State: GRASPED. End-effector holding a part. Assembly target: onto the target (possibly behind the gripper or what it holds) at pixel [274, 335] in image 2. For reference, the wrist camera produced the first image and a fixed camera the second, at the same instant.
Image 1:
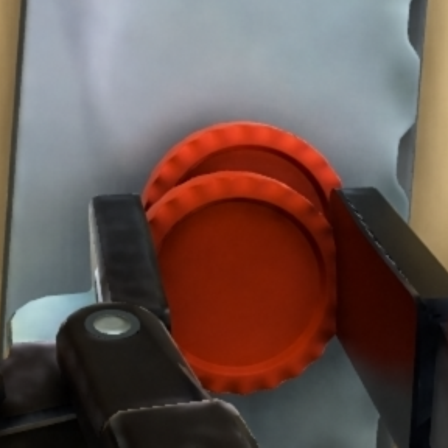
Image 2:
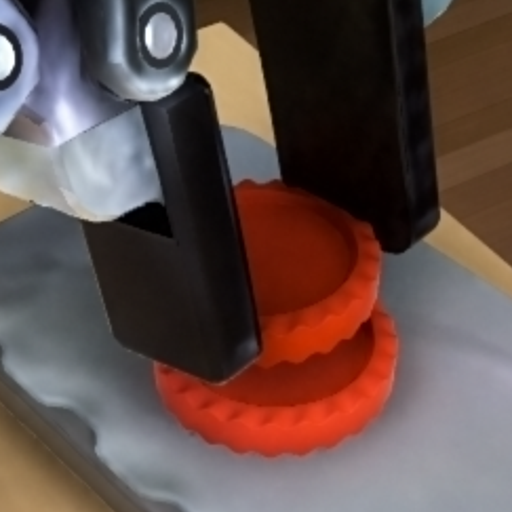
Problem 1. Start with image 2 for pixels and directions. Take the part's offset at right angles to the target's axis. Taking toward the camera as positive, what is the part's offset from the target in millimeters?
-7 mm
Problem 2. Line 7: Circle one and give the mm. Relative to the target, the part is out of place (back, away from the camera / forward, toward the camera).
Back, away from the camera, 7 mm
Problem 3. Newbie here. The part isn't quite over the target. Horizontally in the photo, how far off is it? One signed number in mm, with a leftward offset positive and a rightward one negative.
+3 mm
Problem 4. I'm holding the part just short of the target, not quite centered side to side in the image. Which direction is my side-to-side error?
Leftward.
